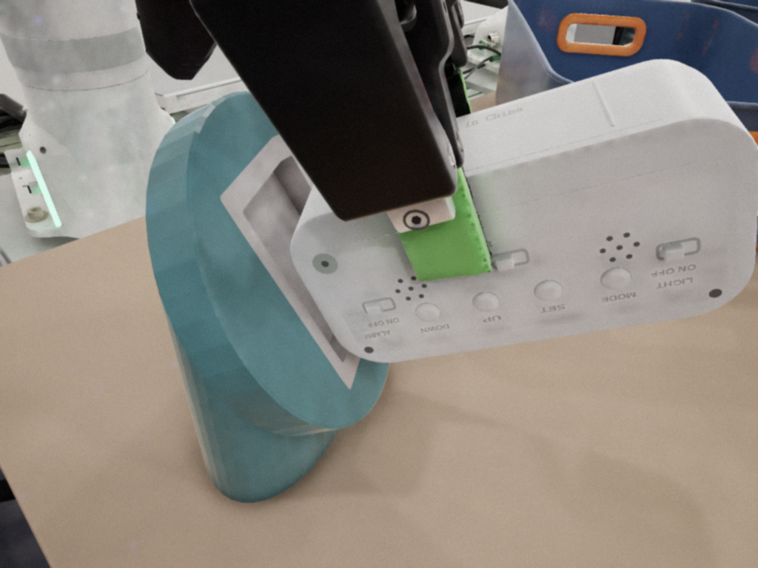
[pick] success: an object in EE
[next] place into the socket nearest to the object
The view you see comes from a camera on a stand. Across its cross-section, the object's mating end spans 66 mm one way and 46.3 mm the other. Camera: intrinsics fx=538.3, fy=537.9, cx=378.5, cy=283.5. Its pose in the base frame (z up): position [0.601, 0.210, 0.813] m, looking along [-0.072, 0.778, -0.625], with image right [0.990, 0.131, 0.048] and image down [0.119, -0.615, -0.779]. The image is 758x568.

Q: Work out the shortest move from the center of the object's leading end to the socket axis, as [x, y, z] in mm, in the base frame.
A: [-2.7, 1.2, 4.7]
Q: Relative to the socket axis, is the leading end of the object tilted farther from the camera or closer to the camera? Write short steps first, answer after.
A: Leading end at (326, 267)
50 mm back along its center line: (453, 238)
If it were straight, that would be at (448, 226)
The difference has a component of 1.9 px farther from the camera
At about 0.7 px/mm, that's 1.9 / 0.7 = 2.7 mm
Its tail end leans asin(2.7 / 50) = 3° that way, so its leading end points closer to the camera
Answer: Closer
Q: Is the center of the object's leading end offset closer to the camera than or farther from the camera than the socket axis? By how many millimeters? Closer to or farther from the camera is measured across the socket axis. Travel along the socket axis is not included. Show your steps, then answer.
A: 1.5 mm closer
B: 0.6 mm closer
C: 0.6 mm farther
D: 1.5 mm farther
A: Leading end at (326, 267), socket at (315, 256)
Gap along the axis ≈ 2.1 mm
Pushed straight in, it lands at (322, 268)
Its miss has a component of 1.9 px farther from the camera
Scale that way ≈ 1.24 px/mm
Offset = 1.9 / 1.24 = 1.5 mm
Answer: D
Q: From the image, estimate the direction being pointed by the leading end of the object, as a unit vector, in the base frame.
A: [-0.92, 0.02, -0.40]
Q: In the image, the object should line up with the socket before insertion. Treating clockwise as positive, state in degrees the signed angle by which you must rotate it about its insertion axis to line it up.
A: +6°
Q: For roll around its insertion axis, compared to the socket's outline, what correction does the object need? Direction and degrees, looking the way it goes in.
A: Clockwise 6°
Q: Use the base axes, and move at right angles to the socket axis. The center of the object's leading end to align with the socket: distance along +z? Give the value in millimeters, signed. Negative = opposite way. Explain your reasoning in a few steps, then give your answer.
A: Move down in the image ≈ -5.4 mm, along [0.43, -0.48, -0.77]
Move farther from the camera ≈ -1.5 mm, along [0.25, 0.88, -0.41]
z: -5.4 × -0.77 + -1.5 × -0.41 = 4.8 mm
Answer: 4.8
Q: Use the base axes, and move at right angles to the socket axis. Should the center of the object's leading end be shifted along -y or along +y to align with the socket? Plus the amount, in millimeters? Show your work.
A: Move down in the image ≈ -5.4 mm, along [0.43, -0.48, -0.77]
Move farther from the camera ≈ -1.5 mm, along [0.25, 0.88, -0.41]
y: -5.4 × -0.48 + -1.5 × 0.88 = 1.3 mm
Answer: +y, 1.3 mm
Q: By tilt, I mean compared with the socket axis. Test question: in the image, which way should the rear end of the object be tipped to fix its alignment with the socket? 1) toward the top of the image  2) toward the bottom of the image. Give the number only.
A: 1
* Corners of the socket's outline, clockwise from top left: (289, 151), (369, 288), (343, 365), (240, 210)
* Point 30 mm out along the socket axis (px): (385, 232)
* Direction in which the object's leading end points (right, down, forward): [-0.92, 0.19, 0.33]
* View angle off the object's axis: 66 deg
